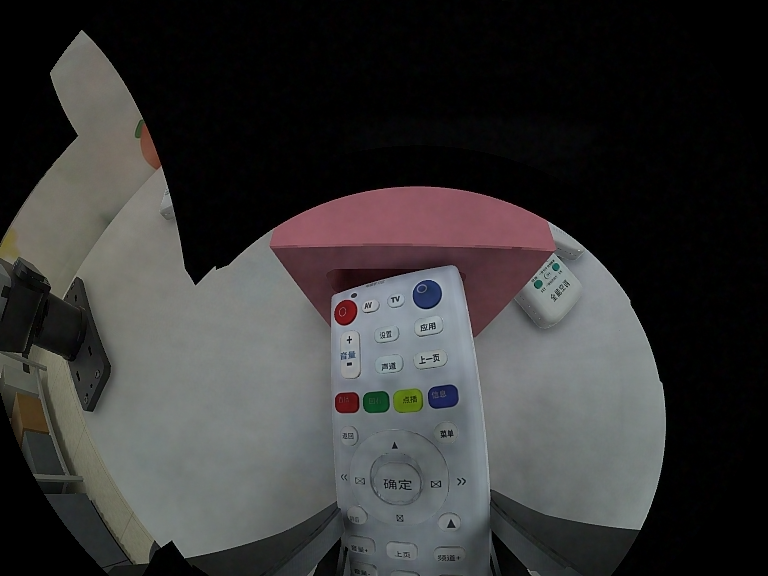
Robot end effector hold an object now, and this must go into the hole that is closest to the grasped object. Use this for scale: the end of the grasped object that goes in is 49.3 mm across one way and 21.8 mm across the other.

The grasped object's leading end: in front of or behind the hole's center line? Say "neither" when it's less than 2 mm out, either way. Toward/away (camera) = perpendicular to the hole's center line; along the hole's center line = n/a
in front
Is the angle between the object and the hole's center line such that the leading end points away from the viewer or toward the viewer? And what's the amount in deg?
away, 1°
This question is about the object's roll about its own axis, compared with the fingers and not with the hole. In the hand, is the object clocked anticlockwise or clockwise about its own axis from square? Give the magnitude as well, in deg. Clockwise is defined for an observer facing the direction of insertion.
anticlockwise, 18°
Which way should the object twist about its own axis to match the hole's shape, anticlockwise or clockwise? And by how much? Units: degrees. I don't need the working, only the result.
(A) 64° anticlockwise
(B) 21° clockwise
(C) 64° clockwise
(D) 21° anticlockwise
B
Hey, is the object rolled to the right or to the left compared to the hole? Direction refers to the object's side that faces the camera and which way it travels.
left
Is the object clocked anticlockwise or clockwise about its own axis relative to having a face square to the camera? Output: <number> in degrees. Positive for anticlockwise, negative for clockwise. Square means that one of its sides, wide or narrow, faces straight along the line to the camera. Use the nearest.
19
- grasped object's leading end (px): (395, 284)
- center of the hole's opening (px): (396, 284)
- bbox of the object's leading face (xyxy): [333, 262, 458, 302]
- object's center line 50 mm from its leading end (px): (406, 421)
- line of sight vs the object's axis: 64°
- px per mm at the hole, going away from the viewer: 1.1
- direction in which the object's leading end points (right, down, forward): [-0.06, -0.90, 0.44]
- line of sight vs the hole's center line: 64°
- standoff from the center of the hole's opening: 0.16 cm
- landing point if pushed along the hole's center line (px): (395, 280)
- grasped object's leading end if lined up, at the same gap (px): (396, 288)
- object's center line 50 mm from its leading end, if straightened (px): (391, 421)
